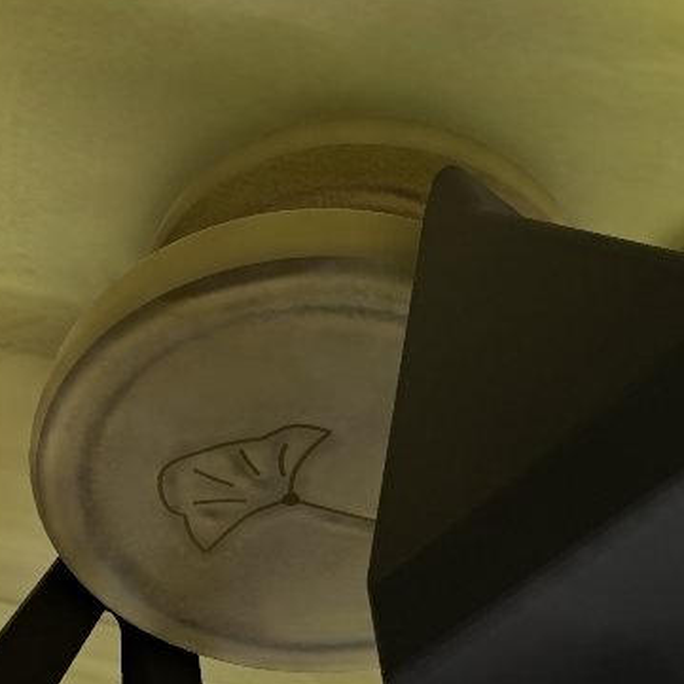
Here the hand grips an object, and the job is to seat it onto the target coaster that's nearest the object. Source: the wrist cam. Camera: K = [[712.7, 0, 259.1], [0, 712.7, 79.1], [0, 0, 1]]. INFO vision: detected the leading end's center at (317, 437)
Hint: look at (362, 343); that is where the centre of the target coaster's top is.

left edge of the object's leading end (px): (48, 439)
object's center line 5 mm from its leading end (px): (319, 467)
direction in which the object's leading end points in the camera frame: [0.01, -0.37, 0.93]
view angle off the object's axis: 48°
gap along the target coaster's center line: 20.0 mm
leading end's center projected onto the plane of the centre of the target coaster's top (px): (324, 340)
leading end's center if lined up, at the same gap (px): (363, 441)
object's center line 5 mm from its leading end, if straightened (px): (315, 467)

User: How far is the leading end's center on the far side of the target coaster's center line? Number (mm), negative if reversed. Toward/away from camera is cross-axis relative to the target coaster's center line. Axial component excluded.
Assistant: 0.0

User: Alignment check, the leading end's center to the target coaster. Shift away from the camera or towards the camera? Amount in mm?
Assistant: 0.0 mm

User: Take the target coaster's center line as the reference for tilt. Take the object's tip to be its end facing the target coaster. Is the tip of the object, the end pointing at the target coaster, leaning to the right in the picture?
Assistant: No

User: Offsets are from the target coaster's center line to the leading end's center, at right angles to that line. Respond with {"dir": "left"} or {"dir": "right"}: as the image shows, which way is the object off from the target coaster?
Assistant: {"dir": "left"}

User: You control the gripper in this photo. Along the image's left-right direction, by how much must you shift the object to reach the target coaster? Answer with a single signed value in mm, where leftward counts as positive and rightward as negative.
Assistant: -6.6 mm
